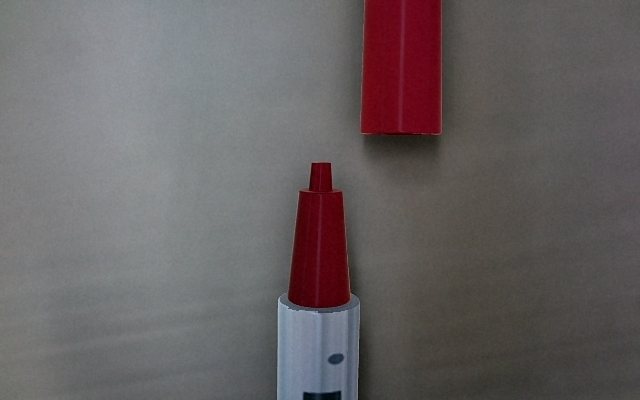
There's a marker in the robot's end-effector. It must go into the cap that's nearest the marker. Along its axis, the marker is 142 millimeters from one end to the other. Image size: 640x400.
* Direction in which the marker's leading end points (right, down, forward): [0.02, -0.99, -0.15]
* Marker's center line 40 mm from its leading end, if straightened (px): [319, 376]

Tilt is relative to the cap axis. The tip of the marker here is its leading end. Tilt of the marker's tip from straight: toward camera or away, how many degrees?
Toward, 3°

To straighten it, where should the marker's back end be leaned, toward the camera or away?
It should be leaned toward the camera.
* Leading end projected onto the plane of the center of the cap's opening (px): [321, 131]
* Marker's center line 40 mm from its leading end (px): [317, 371]

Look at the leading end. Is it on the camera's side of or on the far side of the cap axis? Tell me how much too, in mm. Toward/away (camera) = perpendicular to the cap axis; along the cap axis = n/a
Unclear from this view: probably between 23.0 mm to the camera's side and 8.0 mm to the camera's side. A closer look or another angle would help.
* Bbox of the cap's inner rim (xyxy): [365, 133, 435, 134]
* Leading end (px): [321, 162]
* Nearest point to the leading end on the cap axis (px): [399, 160]
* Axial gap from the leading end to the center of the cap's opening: 5.5 mm
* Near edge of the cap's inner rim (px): [402, 133]
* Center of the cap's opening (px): [400, 134]

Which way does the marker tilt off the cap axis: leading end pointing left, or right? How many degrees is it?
Right, 1°
